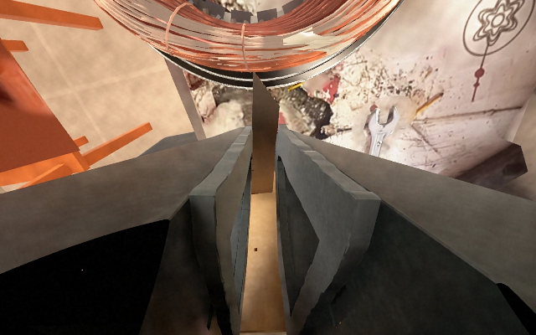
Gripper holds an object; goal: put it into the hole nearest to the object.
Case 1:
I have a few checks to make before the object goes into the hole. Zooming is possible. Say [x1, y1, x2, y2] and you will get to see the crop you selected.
[200, 120, 310, 230]
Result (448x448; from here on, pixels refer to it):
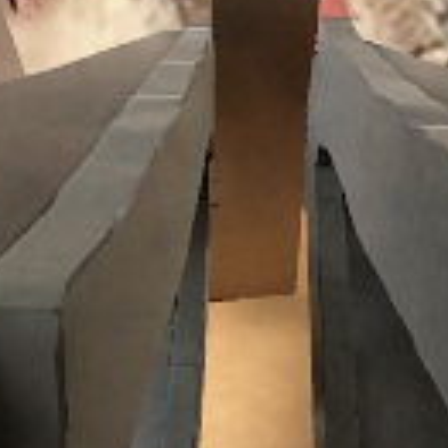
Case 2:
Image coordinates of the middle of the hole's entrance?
(236, 294)
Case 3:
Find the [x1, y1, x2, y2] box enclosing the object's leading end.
[204, 288, 295, 298]
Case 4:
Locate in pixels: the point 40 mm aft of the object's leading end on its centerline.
(256, 60)
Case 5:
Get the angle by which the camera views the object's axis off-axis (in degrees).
35°
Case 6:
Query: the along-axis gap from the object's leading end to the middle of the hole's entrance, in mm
4.0 mm
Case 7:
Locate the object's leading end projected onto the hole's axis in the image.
(231, 276)
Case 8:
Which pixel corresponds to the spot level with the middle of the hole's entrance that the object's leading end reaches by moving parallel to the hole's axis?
(255, 311)
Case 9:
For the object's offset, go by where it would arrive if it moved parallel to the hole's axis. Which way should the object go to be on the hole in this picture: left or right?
left
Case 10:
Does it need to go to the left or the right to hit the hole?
left
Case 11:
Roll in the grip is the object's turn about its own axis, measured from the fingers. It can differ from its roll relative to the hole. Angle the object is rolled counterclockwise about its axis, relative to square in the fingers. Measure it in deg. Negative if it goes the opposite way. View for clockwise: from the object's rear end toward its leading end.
3
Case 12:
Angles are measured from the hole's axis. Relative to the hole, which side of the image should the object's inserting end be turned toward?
Right
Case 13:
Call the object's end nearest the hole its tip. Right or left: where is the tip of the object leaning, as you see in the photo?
left
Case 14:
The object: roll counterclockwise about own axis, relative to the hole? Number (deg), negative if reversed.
4
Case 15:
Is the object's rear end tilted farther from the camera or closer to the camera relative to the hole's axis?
closer
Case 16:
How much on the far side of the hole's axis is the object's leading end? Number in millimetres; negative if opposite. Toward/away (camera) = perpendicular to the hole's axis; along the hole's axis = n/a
-3.9
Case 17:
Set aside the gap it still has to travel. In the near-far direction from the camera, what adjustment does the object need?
Move it farther from the camera.
